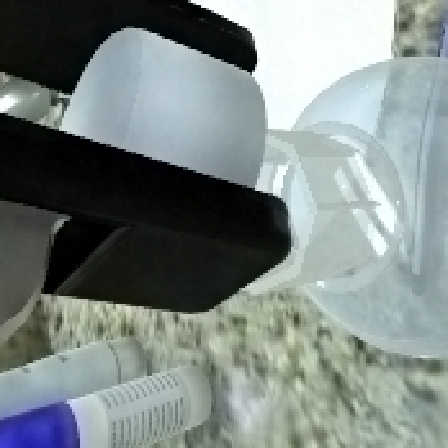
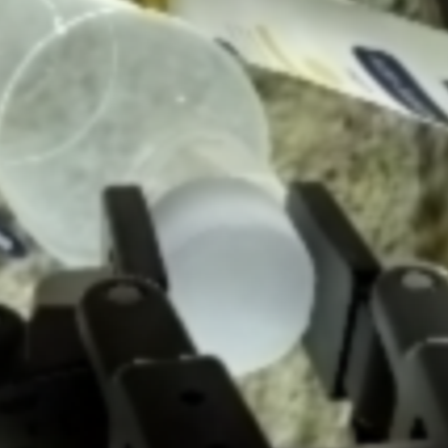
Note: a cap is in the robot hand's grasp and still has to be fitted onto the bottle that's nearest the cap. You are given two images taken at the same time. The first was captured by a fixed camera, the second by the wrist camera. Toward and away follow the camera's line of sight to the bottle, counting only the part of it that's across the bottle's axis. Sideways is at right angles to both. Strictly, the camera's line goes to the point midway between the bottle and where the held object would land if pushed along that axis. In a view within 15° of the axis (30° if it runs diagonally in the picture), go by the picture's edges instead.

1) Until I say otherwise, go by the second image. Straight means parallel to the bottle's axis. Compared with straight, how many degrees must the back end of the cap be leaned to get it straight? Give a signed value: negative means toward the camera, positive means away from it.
+11°
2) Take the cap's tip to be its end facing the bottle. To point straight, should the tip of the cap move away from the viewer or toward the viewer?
toward
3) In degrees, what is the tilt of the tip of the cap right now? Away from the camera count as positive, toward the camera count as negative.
+11°
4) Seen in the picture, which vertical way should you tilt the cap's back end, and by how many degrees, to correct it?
Up, 12°
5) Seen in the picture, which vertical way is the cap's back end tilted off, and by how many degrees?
Down, 12°
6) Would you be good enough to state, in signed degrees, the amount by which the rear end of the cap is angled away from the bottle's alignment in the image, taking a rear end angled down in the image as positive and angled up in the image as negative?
+12°
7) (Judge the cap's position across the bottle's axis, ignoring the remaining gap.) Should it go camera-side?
No.
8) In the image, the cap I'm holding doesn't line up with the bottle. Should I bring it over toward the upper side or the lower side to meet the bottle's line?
upper
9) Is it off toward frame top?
No
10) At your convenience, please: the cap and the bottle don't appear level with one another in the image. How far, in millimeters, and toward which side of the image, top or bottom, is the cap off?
Toward the bottom, 6.2 mm
